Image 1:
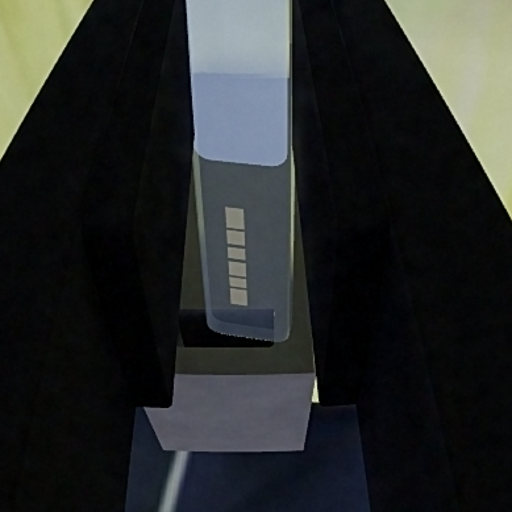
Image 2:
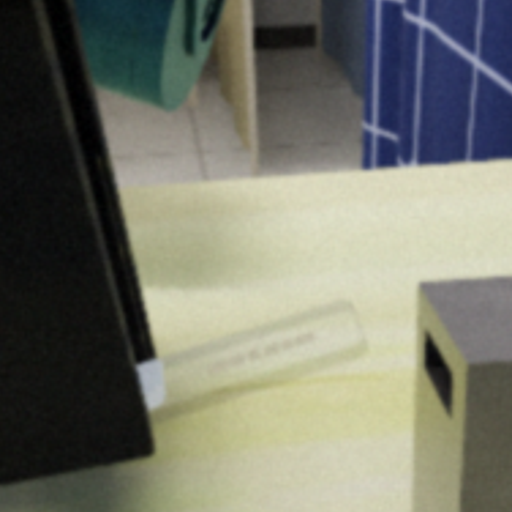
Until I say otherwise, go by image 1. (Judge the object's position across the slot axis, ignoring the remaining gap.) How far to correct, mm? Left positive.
4.0 mm
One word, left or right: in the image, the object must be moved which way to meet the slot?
left
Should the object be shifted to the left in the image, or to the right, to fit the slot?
It should be shifted to the left.
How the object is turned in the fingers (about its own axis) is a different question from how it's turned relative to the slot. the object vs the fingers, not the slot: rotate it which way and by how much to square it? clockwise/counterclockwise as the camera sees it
counterclockwise, 14°
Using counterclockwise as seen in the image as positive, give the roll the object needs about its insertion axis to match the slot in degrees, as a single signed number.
13
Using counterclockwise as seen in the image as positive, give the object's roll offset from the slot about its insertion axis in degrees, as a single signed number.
-13
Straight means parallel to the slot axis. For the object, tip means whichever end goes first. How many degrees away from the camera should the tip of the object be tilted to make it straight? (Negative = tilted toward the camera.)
15°
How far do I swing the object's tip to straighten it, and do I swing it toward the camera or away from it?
15°, away from the camera
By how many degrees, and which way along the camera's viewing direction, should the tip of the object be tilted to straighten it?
15° away from the camera
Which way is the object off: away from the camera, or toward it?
toward
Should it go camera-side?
No.
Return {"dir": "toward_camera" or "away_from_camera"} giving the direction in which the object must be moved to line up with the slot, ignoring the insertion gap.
{"dir": "away_from_camera"}
